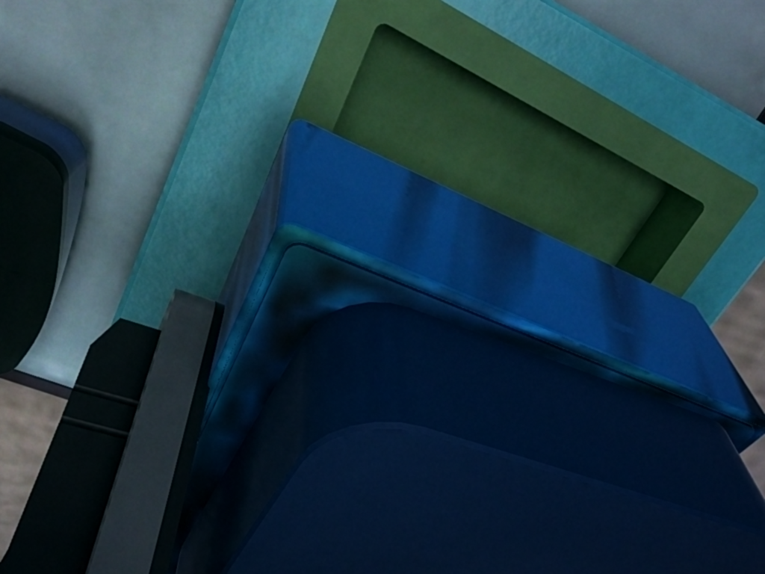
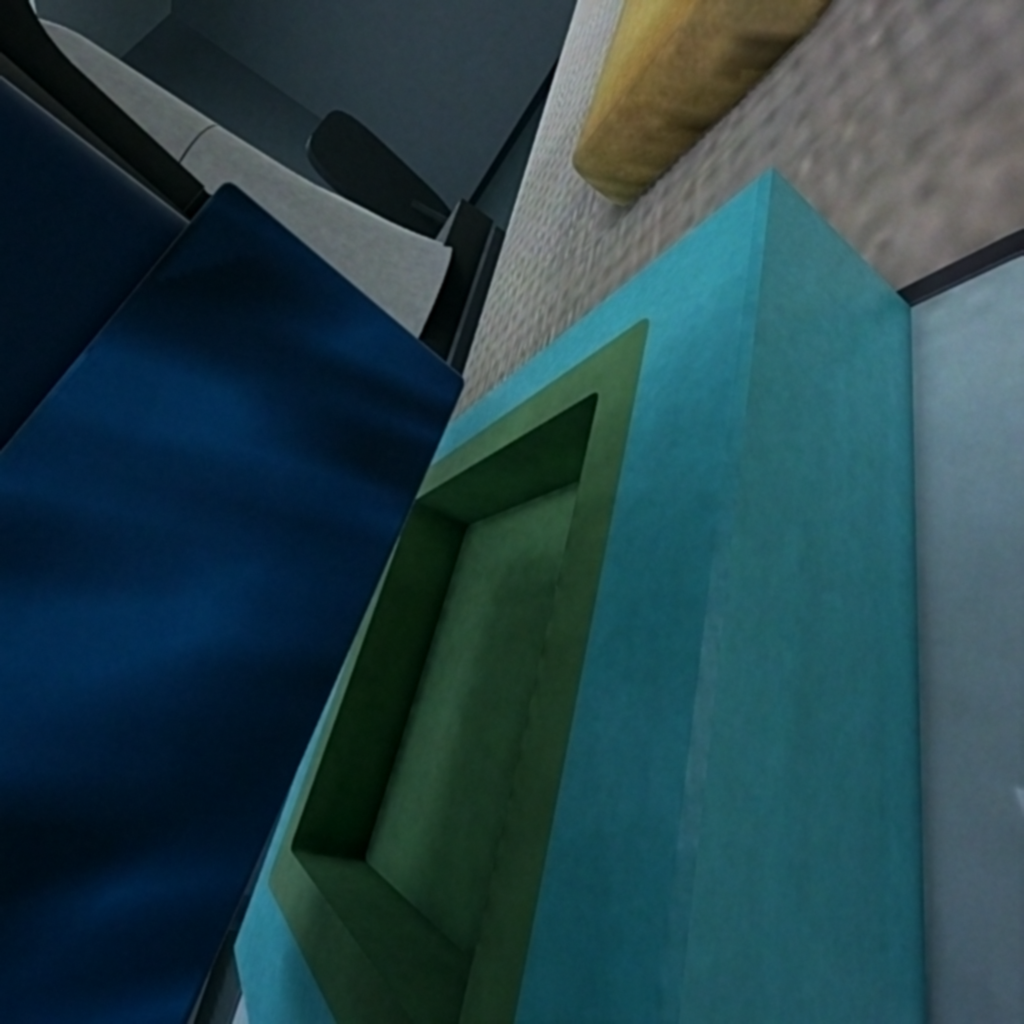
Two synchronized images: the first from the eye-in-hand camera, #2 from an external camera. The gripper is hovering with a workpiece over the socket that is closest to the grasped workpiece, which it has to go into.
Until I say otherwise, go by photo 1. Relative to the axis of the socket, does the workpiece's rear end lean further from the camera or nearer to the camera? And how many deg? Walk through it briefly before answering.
Leading end at (408, 371)
30 mm back along its center line: (427, 539)
If it were straight, that would be at (434, 505)
The difference has a component of 35.4 px further from the camera
At about 6.0 px/mm, that's 35.4 / 6.0 = 5.9 mm
Its rear end leans asin(5.9 / 30) = 11° that way, so its leading end points nearer to the camera
Final answer: Further, 11°

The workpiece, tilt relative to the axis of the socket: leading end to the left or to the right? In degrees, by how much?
Right, 4°
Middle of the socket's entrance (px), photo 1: (462, 275)
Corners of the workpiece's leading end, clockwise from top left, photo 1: (296, 114), (705, 298), (477, 524), (146, 436)
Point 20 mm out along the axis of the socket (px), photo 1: (483, 324)
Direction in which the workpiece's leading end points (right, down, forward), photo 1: [-0.05, -0.62, 0.79]
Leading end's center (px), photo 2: (203, 684)
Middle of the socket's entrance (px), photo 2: (417, 660)
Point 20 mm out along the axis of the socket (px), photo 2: (290, 620)
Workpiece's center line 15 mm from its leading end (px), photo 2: (55, 636)
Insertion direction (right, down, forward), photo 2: [0.83, 0.39, 0.41]
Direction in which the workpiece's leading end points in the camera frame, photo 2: [0.69, 0.49, 0.54]
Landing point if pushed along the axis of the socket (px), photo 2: (419, 738)
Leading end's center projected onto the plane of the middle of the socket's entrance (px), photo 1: (394, 294)
